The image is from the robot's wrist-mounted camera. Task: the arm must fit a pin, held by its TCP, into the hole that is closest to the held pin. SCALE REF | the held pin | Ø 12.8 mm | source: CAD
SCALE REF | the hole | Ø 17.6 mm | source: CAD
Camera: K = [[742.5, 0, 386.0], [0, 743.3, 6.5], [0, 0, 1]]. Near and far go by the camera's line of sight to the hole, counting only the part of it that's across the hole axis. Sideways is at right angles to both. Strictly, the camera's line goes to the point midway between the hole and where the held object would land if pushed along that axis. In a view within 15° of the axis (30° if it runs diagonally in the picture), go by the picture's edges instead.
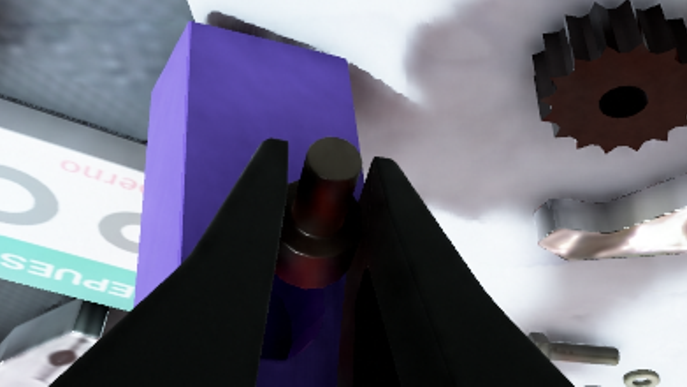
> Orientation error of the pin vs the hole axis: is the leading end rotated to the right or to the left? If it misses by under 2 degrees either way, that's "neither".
Right
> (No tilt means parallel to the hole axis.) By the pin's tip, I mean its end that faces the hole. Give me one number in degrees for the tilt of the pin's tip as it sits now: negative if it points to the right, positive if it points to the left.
-15°
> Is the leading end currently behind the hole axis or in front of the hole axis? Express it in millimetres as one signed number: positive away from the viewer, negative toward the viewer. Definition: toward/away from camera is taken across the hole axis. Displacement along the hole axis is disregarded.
1.5
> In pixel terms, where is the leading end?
(308, 247)
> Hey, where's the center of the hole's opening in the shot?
(270, 297)
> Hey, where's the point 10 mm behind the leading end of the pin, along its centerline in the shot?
(321, 204)
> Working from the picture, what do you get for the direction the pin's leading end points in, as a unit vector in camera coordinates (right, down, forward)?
[-0.23, 0.77, 0.60]
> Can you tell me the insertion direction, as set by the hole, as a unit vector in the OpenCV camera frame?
[-0.49, 0.64, 0.59]
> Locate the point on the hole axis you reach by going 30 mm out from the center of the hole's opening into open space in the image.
(365, 198)
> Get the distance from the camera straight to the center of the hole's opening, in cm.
12.0 cm
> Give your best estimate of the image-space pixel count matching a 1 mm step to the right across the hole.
6.8
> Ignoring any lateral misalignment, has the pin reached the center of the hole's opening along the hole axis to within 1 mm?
No
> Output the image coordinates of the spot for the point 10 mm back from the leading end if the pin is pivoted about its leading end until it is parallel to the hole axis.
(340, 213)
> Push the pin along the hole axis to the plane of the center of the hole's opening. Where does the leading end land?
(272, 286)
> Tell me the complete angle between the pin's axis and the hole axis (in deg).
16
